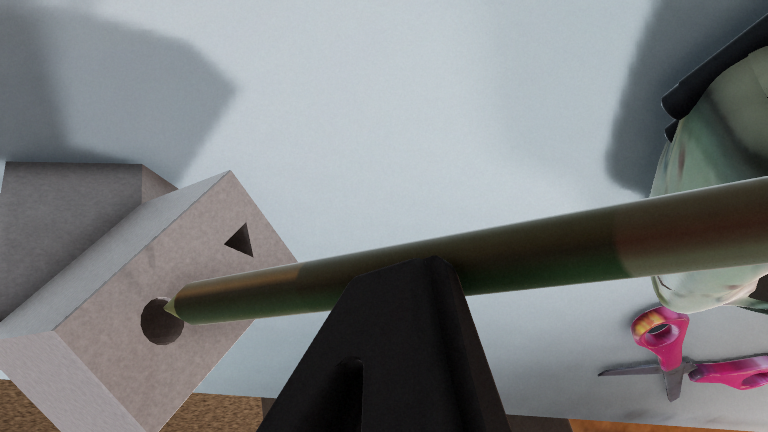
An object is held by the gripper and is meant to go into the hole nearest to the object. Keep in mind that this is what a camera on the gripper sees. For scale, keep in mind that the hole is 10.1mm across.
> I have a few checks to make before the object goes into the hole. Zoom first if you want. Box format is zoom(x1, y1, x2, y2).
zoom(90, 230, 230, 370)
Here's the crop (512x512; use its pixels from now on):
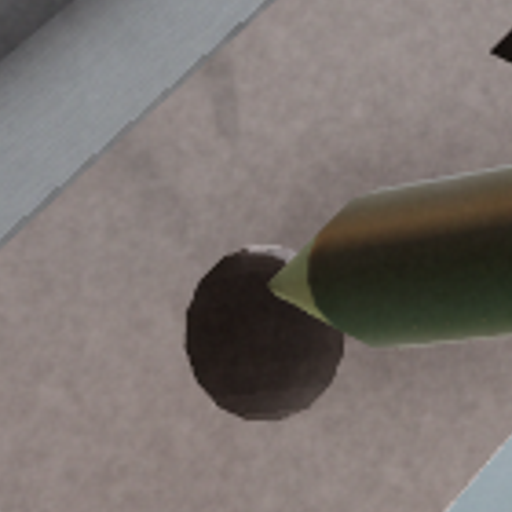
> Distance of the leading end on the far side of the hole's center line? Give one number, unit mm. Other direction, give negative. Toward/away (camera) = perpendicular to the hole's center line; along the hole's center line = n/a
-0.5
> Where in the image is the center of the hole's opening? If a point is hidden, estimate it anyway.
[266, 332]
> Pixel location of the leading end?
[275, 285]
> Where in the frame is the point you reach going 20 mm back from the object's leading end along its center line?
[472, 256]
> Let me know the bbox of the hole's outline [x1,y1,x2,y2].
[185, 245, 344, 421]
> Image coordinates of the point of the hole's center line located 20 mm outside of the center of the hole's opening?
[455, 304]
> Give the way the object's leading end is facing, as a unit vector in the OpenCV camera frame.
[-0.72, 0.16, 0.68]
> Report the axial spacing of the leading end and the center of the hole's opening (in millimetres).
2.5 mm
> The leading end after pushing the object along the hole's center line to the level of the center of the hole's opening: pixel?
[253, 289]
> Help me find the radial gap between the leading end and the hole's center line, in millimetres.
2.7 mm
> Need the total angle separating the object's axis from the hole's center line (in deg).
1 degree
